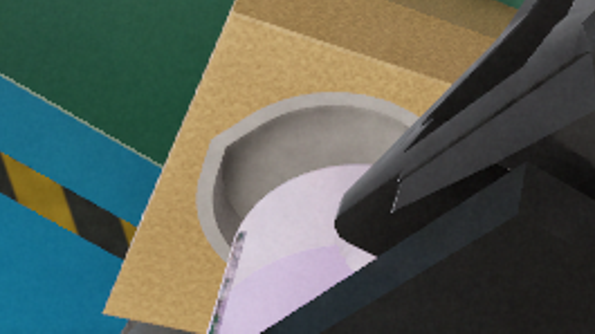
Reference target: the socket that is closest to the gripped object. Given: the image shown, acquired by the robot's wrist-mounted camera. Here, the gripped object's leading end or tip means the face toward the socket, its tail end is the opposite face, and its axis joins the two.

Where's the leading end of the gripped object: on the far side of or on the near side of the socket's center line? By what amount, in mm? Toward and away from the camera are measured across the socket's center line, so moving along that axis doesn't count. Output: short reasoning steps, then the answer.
Leading end at (356,255), socket at (332,199)
Gap along the axis ≈ 34.8 mm
Pushed straight in, it lands at (363,173)
Its miss has a component of 26.9 px to the near side
Scale that way ≈ 2.66 px/mm
Offset = 26.9 / 2.66 = 10.1 mm
Final answer: near side, 10.1 mm

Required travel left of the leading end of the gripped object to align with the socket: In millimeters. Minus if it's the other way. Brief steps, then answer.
Leading end at (356,255), socket at (332,199)
Gap along the axis ≈ 34.8 mm
Pushed straight in, it lands at (363,173)
Its miss has a component of 28.5 px right
Scale that way ≈ 3.37 px/mm
Offset = 28.5 / 3.37 = 8.5 mm
Final answer: 8.5

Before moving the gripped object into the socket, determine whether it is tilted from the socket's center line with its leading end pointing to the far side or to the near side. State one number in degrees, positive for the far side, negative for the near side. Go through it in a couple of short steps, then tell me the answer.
Leading end at (356,255)
10 mm back along its center line: (353,283)
If it were straight, that would be at (354,283)
The difference has a component of 0.6 px to the far side
At about 2.99 px/mm, that's 0.6 / 2.99 = 0.2 mm
Its tail end leans asin(0.2 / 10) = 1° that way, so its leading end points to the near side
Final answer: -1
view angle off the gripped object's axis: 44 degrees
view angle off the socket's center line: 39 degrees
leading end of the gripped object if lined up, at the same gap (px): (321,284)
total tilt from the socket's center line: 2 degrees
